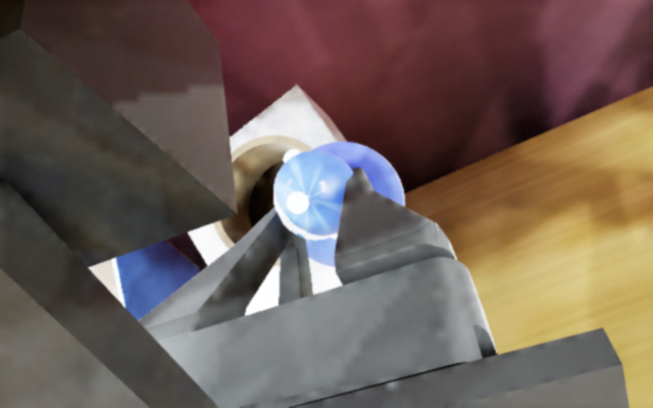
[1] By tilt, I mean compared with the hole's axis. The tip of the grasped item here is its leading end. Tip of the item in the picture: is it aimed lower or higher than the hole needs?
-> higher

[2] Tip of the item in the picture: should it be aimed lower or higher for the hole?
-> lower

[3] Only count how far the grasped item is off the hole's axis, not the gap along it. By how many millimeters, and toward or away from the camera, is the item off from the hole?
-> 30.9 mm toward the camera.
